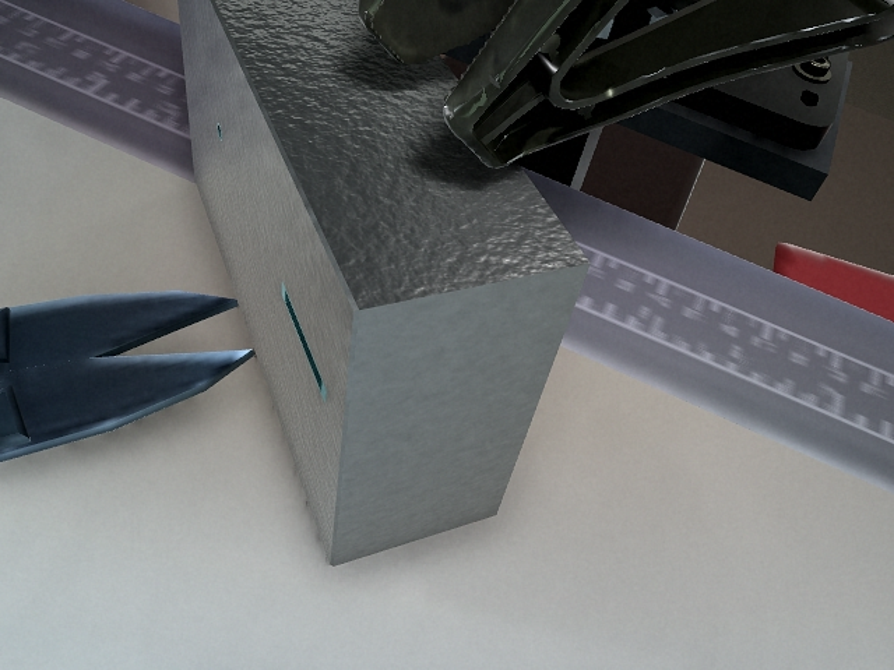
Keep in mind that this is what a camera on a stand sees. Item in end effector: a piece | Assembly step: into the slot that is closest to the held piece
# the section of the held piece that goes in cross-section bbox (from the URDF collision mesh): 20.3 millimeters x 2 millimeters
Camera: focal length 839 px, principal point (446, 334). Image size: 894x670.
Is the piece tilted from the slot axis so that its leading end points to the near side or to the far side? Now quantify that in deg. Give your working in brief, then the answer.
Leading end at (245, 327)
30 mm back along its center line: (37, 373)
If it were straight, that would be at (36, 369)
The difference has a component of 0.5 px to the far side
At about 0.65 px/mm, that's 0.5 / 0.65 = 0.8 mm
Its tail end leans asin(0.8 / 30) = 2° that way, so its leading end points to the near side
So: Near side, 2°
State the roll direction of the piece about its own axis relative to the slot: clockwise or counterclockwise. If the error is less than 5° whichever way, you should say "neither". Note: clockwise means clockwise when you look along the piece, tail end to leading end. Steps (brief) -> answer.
Across its leading end, its midline runs from (236, 299) to (255, 356)
Matched to the slot, that would run from (236, 302) to (254, 353)
So it's rolled about 7° clockwise
So: Clockwise
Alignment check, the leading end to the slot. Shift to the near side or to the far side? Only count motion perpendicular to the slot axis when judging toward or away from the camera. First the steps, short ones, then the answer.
Leading end at (245, 327), slot at (302, 339)
Gap along the axis ≈ 10.2 mm
Pushed straight in, it lands at (309, 314)
Its miss has a component of 11.4 px to the near side
Scale that way ≈ 1.28 px/mm
Offset = 11.4 / 1.28 = 8.9 mm
So: Far side
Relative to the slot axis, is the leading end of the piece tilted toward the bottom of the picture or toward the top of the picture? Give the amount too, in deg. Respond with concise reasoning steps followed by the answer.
Leading end at (245, 327)
30 mm back along its center line: (37, 373)
If it were straight, that would be at (36, 369)
The difference has a component of 4.7 px toward the bottom of the picture
At about 6.99 px/mm, that's 4.7 / 6.99 = 0.7 mm
Its tail end leans asin(0.7 / 30) = 1° that way, so its leading end points toward the top of the picture
So: Up, 1°
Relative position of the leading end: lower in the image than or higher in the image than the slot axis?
Higher
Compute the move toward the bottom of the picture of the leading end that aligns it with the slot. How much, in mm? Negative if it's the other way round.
3.8
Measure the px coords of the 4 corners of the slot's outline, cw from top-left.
(285, 289), (322, 381), (321, 392), (285, 301)
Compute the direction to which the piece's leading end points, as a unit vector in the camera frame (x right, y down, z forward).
[0.91, -0.23, 0.34]
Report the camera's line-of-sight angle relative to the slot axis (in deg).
78°
